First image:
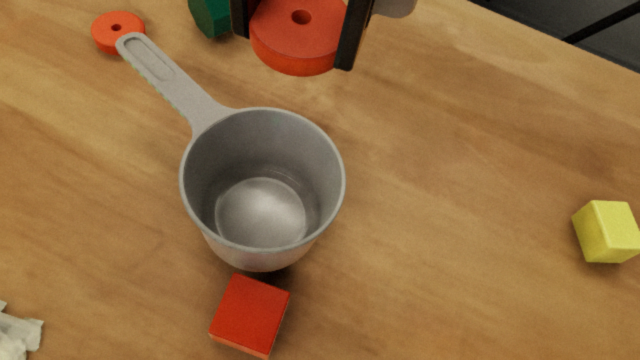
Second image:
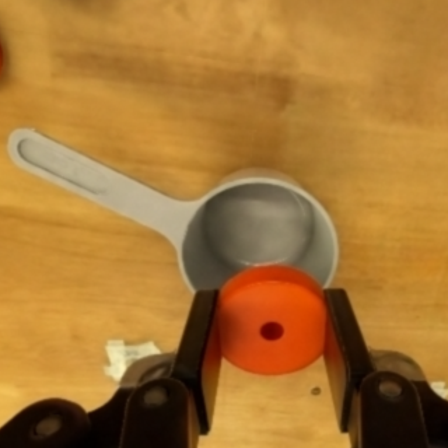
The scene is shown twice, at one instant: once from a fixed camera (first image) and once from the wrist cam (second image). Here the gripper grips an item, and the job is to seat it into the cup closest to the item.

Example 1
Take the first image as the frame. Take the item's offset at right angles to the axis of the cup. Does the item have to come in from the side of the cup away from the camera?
Yes

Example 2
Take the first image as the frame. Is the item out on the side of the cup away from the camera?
Yes

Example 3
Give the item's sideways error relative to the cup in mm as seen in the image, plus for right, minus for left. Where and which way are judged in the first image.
+8 mm

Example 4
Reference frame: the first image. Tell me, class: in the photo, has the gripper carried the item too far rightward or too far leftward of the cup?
It has carried it too far rightward.

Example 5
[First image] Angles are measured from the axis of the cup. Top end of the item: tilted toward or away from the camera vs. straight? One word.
toward

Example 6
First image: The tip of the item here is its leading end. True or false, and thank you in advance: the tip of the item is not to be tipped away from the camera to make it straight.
True
